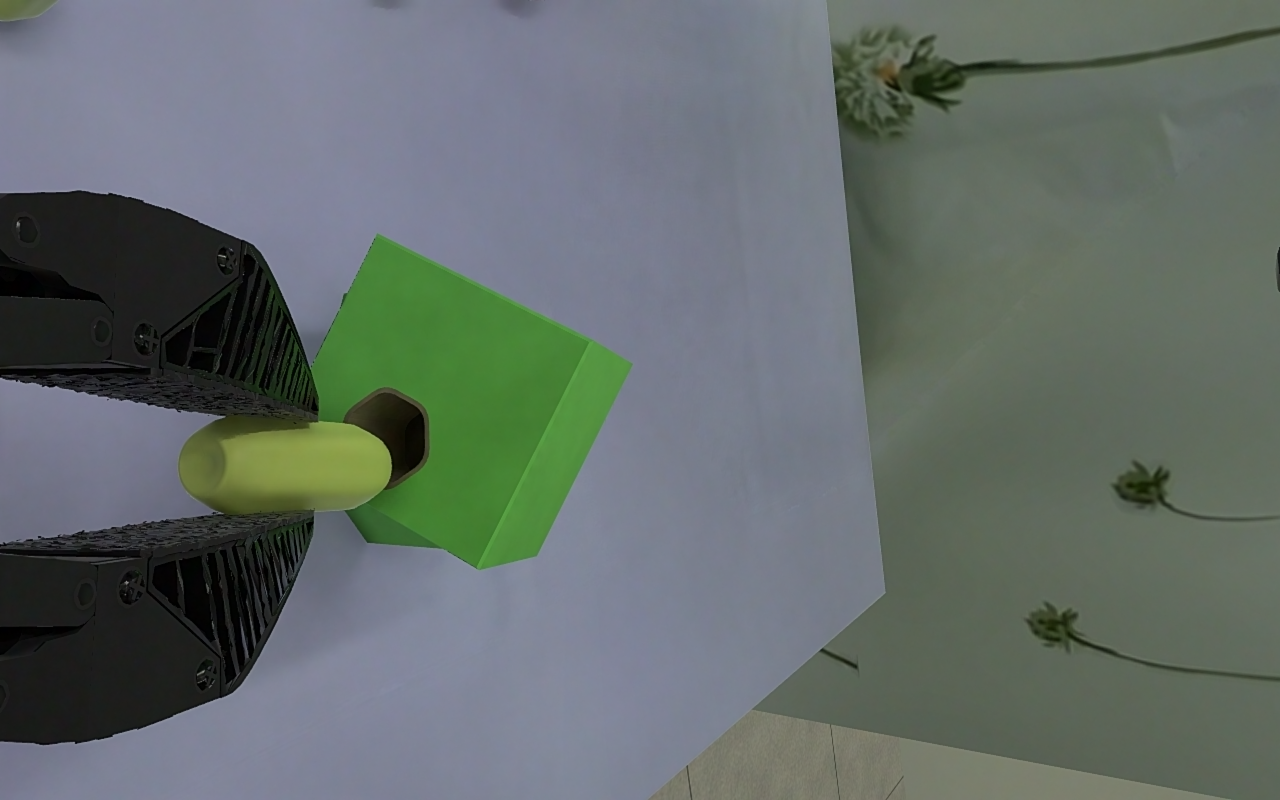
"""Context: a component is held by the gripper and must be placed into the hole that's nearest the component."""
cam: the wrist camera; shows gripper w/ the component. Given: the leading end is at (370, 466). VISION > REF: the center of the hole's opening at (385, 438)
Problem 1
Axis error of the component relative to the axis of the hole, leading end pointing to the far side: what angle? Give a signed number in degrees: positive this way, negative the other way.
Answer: -8
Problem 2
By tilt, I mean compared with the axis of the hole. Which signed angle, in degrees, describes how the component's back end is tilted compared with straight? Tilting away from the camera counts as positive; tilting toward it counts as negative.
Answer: +8°
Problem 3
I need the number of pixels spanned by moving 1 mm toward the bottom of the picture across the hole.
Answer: 3.9
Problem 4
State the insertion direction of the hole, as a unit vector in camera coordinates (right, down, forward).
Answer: [0.22, 0.09, 0.97]
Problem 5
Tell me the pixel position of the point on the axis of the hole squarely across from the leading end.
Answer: (382, 437)
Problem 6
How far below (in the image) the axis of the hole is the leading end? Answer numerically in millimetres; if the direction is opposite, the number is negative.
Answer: +7
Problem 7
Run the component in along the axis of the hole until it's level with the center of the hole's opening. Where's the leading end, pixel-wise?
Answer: (373, 467)
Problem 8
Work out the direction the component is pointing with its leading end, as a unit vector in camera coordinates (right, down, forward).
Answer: [0.34, 0.08, 0.94]
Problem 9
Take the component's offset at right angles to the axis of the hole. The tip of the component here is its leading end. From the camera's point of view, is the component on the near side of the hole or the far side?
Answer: The far side.
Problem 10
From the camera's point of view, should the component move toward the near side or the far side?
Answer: Toward the near side.
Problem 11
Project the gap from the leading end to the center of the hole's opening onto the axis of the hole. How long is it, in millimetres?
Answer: 2 mm
